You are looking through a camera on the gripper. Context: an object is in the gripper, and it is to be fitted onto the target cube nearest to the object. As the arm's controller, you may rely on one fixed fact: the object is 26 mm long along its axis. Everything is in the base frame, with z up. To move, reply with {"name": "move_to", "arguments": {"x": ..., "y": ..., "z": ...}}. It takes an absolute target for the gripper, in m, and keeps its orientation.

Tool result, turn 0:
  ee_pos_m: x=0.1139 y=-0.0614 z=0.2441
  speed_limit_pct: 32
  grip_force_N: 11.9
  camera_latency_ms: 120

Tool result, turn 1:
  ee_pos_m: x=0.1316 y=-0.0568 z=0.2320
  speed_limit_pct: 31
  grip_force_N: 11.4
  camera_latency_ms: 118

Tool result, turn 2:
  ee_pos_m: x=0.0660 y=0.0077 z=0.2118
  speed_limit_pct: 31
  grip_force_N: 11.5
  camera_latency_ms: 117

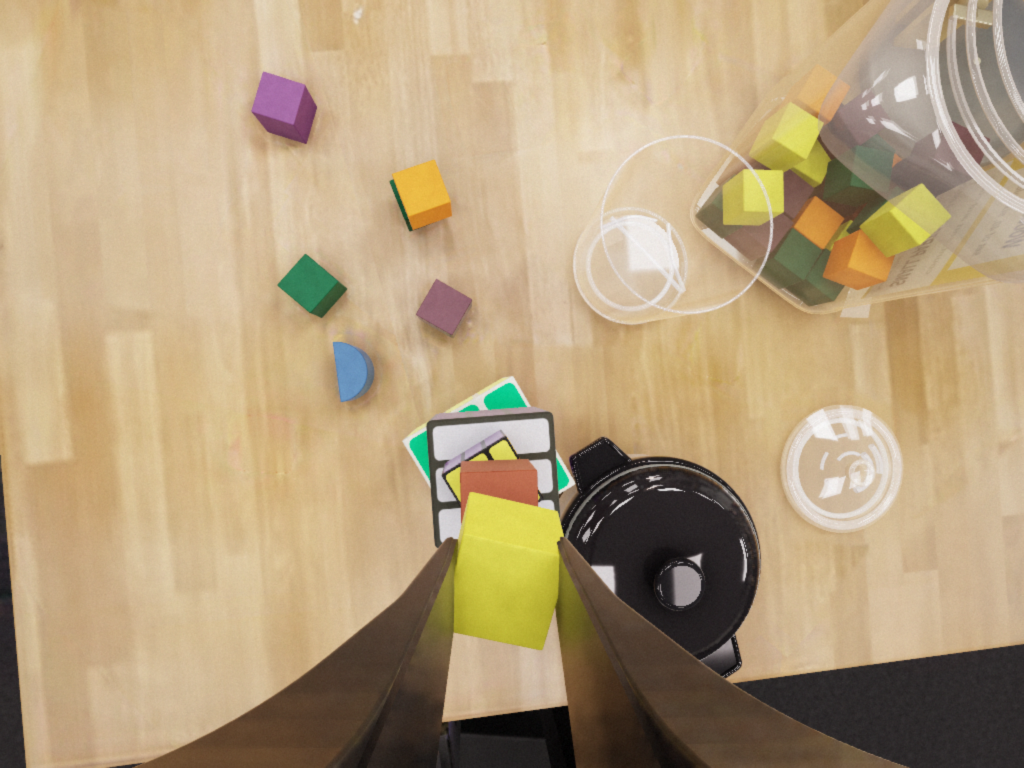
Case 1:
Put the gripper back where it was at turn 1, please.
{"name": "move_to", "arguments": {"x": 0.1316, "y": -0.0568, "z": 0.2320}}
